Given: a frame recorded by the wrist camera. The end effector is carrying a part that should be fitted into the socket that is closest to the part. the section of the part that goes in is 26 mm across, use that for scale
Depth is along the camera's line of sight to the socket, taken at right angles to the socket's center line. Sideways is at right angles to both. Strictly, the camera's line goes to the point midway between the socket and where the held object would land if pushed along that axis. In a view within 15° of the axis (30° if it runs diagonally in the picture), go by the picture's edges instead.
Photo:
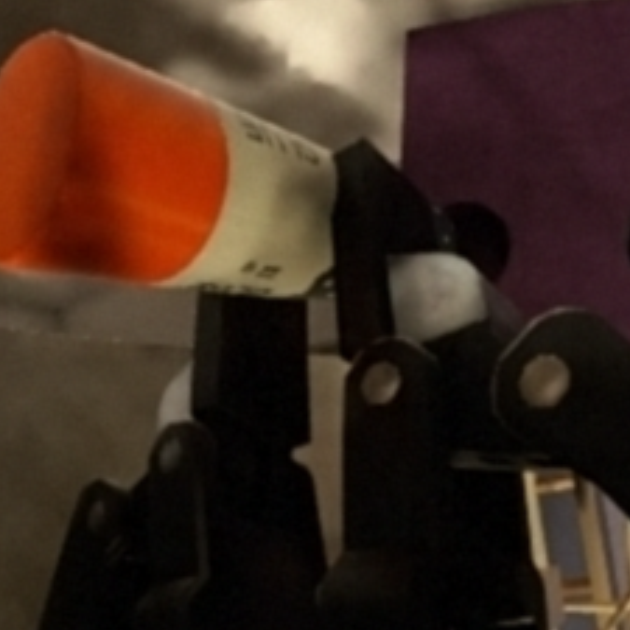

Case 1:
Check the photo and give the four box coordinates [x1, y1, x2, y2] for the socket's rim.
[417, 201, 509, 297]
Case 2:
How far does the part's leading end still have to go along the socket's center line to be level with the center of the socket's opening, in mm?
36.1 mm
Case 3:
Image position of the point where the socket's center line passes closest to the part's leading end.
[408, 216]
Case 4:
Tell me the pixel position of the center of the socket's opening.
[462, 248]
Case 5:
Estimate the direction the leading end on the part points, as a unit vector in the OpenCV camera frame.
[0.44, 0.13, 0.89]
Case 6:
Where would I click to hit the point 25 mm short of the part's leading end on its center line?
[344, 233]
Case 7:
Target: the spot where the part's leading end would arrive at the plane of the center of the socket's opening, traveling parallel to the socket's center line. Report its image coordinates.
[457, 274]
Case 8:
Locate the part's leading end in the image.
[403, 248]
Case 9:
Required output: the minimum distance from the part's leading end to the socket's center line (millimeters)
7.4
